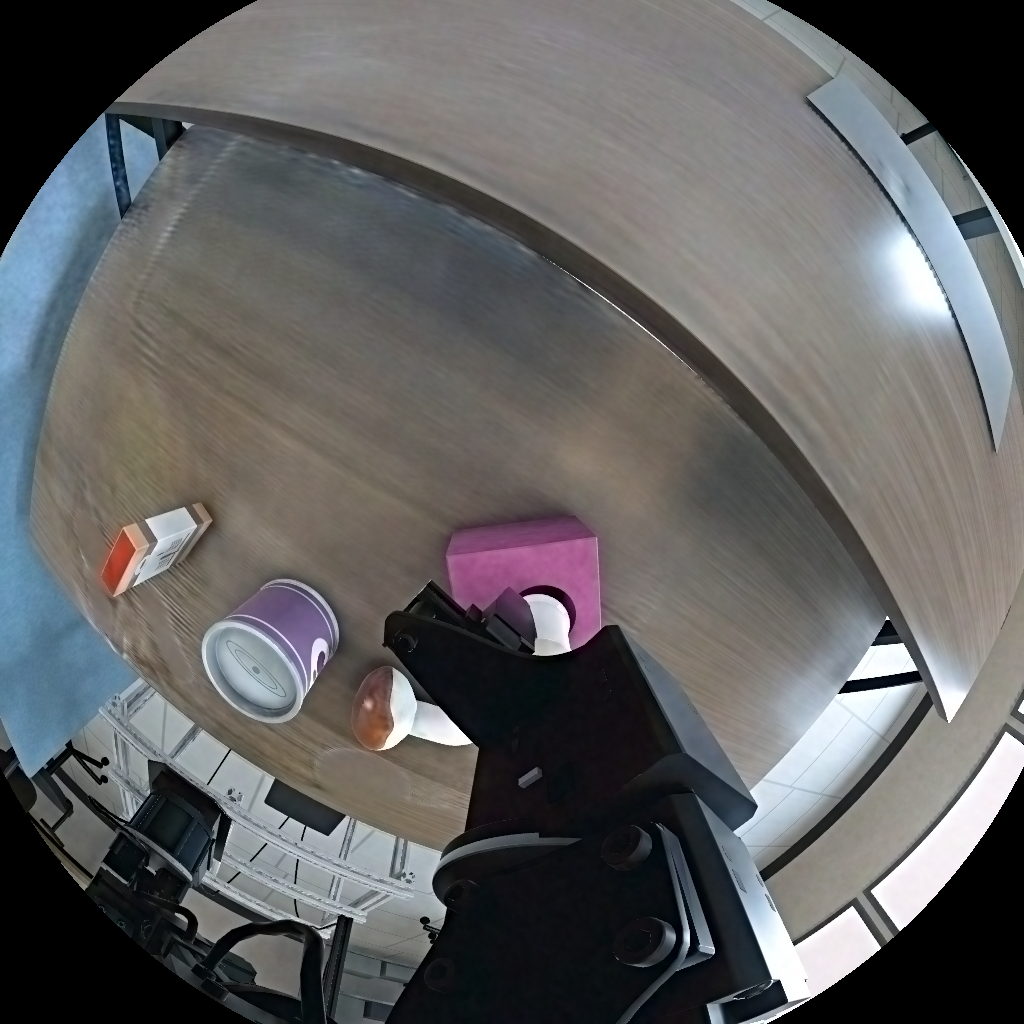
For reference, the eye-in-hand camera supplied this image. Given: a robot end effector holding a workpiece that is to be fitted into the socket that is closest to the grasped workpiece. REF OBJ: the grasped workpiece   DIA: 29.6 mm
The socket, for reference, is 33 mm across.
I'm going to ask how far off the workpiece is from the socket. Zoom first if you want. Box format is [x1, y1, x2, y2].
[460, 560, 610, 710]
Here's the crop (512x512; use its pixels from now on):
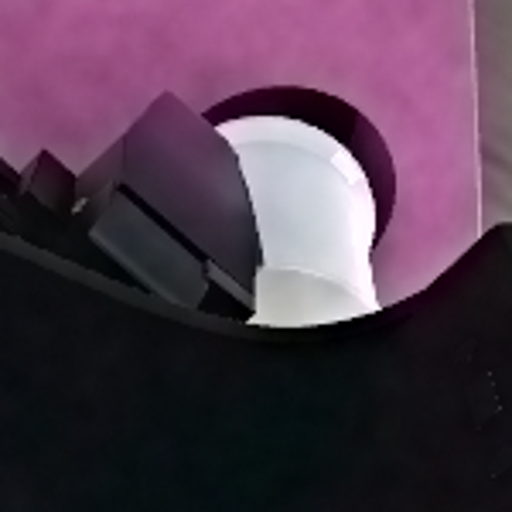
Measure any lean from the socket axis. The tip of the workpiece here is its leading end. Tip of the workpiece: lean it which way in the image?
Left
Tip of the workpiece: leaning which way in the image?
Right
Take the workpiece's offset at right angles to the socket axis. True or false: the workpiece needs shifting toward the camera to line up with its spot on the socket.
True
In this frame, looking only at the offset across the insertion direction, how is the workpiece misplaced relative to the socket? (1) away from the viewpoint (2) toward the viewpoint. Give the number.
1
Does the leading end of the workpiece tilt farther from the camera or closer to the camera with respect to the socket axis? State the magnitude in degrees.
farther, 7 degrees
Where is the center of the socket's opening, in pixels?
[276, 198]
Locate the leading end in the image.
[263, 219]
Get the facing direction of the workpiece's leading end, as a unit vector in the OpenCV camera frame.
[0.06, -0.11, 0.99]
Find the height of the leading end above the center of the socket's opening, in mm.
2.5 mm
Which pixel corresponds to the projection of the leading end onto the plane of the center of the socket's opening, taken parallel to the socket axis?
[261, 210]
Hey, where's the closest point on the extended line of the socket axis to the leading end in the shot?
[279, 206]
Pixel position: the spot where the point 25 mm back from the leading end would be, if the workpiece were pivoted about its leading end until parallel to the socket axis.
[289, 315]
